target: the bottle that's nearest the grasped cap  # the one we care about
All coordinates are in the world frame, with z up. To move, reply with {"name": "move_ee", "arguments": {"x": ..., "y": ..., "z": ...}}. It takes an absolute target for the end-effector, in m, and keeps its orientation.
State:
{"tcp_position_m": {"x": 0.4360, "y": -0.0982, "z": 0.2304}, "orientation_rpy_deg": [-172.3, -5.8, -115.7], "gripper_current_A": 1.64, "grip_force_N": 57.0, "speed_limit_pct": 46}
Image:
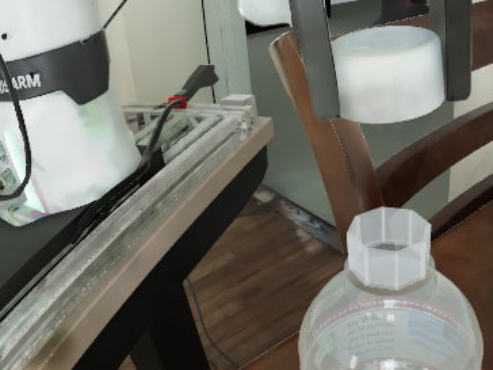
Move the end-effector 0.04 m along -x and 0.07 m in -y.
{"name": "move_ee", "arguments": {"x": 0.3960, "y": -0.1682, "z": 0.2304}}
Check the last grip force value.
57.0 N
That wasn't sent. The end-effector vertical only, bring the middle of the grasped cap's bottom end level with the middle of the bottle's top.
{"name": "move_ee", "arguments": {"x": 0.4360, "y": -0.0982, "z": 0.1937}}
